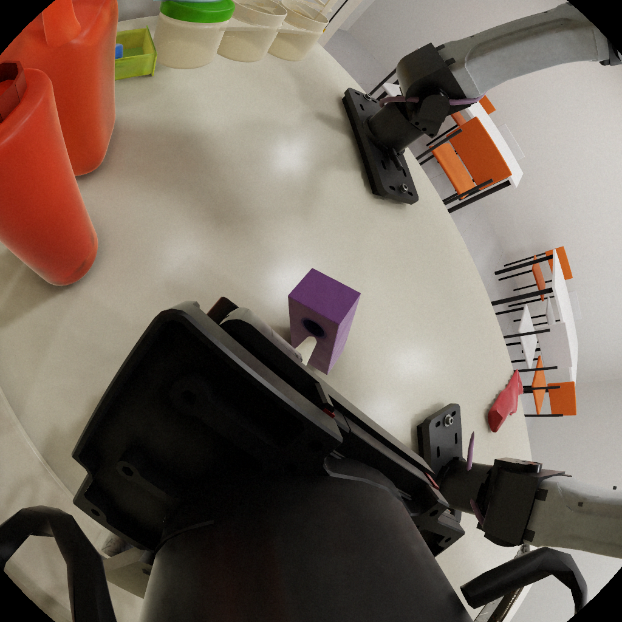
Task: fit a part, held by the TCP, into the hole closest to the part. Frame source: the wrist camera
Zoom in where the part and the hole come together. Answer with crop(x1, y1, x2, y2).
crop(270, 290, 370, 390)
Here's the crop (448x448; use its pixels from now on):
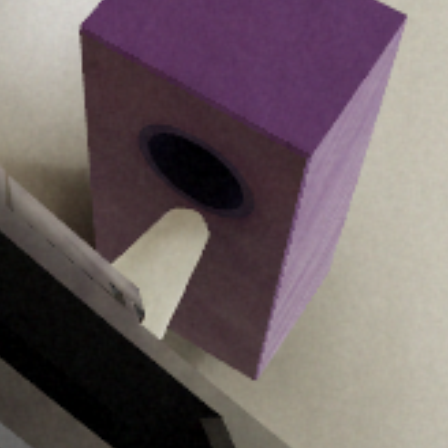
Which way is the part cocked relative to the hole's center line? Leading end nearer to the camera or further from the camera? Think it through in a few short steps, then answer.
If it were straight, the part would be seen about 67° from end-on
It's seen about 51° from end-on
Its back end leans 67 - 51 = 16° nearer to the camera, so its leading end points further from the camera
=> Further
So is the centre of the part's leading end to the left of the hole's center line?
No
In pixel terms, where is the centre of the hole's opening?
(195, 172)
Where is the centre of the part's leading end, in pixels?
(193, 217)
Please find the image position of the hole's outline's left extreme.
(149, 138)
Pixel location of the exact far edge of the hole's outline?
(182, 191)
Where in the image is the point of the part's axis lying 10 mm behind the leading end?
(158, 265)
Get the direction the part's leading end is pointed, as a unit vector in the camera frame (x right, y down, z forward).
[0.45, -0.56, 0.69]
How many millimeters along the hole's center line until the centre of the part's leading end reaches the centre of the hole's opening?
4.3 mm
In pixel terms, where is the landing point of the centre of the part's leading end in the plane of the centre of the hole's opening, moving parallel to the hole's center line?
(211, 194)
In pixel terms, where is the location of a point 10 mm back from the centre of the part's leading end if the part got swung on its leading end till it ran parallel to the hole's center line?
(152, 273)
